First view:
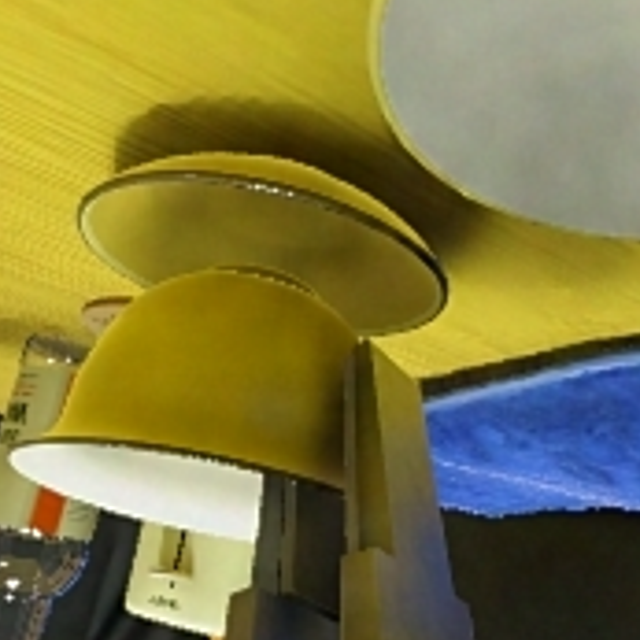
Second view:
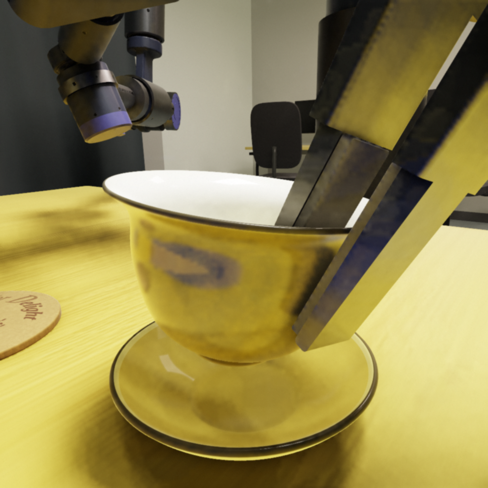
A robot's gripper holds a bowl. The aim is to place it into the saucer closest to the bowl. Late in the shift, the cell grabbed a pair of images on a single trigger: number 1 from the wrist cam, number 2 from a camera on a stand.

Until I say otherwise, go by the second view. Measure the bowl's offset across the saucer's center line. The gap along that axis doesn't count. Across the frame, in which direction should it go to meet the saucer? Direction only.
right
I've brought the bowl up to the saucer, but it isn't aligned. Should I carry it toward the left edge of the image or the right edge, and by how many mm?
The right edge, 3.7 mm
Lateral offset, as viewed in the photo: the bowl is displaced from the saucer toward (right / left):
Left
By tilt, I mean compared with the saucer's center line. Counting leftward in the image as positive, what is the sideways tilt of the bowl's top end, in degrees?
-7°
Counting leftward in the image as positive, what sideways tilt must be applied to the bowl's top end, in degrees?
7°
